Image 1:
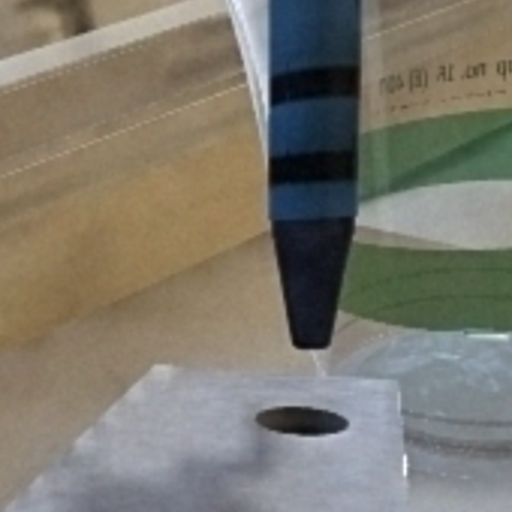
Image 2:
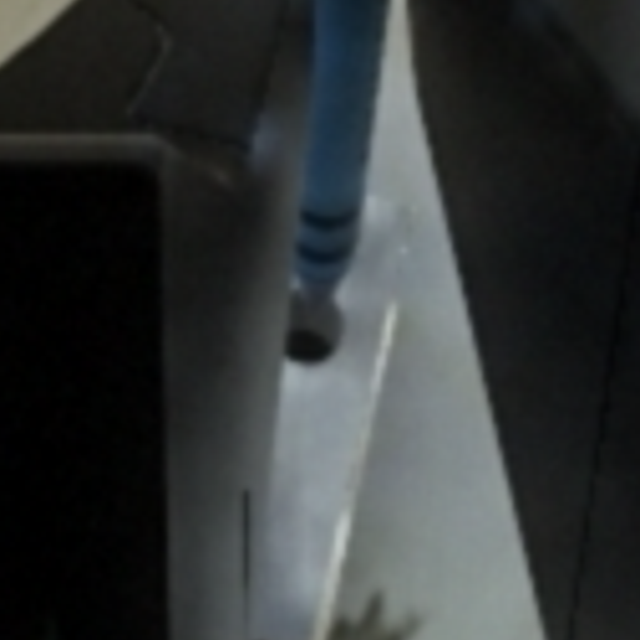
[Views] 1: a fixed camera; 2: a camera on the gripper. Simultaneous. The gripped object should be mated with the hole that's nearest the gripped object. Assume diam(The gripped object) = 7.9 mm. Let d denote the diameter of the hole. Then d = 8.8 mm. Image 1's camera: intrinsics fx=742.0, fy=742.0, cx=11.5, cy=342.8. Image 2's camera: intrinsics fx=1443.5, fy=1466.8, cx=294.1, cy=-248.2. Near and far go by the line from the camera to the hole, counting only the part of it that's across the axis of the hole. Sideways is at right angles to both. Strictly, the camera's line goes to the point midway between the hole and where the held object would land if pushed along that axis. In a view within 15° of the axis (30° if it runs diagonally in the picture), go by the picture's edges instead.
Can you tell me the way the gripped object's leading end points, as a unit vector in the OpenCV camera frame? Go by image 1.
[0.05, 0.99, 0.15]

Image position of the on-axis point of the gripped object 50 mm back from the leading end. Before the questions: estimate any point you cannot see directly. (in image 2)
x=340, y=38

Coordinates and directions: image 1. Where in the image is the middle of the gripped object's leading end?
x=311, y=348

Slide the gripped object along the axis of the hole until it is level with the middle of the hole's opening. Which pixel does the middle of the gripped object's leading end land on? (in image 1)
x=308, y=418

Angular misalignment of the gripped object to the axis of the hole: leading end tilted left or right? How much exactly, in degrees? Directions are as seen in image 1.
right, 1 degree

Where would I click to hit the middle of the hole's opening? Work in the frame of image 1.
x=300, y=420

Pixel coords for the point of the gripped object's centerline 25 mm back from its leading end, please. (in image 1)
x=313, y=80

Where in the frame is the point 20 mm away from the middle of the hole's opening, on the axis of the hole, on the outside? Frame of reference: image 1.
x=308, y=215

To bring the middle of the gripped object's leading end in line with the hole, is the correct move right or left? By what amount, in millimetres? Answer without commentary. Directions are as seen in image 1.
left, 0.7 mm

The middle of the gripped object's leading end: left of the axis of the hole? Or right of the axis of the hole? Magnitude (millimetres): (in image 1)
right, 0.7 mm

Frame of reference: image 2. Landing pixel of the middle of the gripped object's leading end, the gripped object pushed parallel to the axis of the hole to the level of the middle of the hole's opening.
x=313, y=319

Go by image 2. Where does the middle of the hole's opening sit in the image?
x=306, y=325

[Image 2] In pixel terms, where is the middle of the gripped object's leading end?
x=317, y=296

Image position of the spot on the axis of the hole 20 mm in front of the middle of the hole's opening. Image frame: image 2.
x=316, y=255

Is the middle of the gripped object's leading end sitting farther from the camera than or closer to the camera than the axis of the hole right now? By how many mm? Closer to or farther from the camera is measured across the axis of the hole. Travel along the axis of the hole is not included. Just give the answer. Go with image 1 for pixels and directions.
farther, 0.8 mm

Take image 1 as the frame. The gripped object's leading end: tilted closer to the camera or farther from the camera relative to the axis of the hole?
closer

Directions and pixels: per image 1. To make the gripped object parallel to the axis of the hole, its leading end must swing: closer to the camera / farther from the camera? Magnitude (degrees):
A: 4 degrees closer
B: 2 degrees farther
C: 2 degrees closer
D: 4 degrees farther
D
